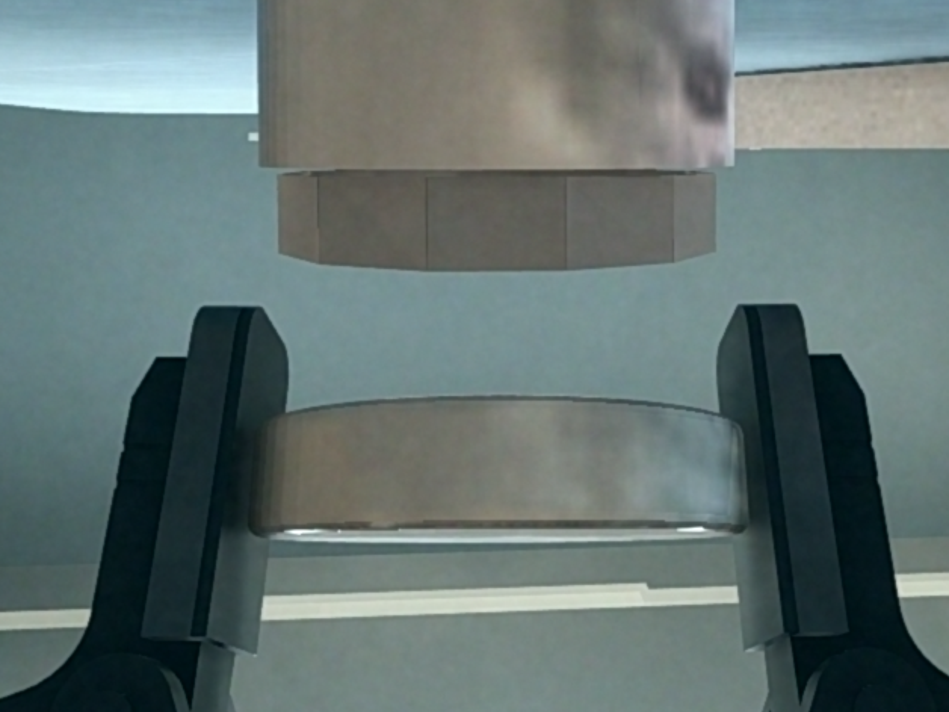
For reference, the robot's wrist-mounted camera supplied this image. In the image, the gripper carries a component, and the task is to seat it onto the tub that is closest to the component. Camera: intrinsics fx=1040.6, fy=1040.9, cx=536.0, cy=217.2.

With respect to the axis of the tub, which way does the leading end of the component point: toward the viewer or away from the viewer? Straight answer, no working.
away
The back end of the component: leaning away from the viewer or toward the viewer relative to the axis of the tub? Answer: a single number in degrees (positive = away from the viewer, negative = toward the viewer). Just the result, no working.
-22.4
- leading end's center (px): x=500, y=429
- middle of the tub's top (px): x=498, y=247
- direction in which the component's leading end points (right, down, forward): [-0.01, -0.95, 0.32]
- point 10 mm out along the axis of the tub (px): x=498, y=328
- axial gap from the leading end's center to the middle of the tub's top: 22.5 mm
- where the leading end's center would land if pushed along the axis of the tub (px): x=500, y=247
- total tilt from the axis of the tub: 22.4°
